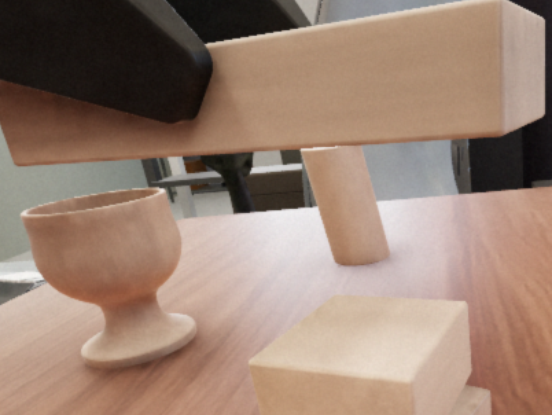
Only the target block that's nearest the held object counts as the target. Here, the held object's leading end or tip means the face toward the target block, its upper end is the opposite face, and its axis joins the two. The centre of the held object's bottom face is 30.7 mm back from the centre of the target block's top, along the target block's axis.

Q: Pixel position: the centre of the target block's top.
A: (364, 327)
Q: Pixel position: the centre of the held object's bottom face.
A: (264, 143)
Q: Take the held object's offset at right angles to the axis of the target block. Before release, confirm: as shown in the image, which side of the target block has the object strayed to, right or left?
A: Left
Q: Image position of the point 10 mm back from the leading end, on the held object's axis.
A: (252, 80)
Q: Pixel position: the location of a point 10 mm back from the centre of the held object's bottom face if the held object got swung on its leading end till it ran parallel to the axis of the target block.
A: (252, 80)
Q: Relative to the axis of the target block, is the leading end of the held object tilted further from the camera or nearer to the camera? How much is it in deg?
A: 0.0 degrees
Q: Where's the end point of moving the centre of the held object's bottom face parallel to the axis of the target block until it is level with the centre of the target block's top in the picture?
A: (297, 309)
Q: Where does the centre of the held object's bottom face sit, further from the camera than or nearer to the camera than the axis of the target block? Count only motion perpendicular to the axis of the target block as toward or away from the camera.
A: Further
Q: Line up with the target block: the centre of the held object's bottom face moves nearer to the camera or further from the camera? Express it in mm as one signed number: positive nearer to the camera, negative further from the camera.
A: 14.4
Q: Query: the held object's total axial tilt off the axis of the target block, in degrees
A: 0.5 degrees
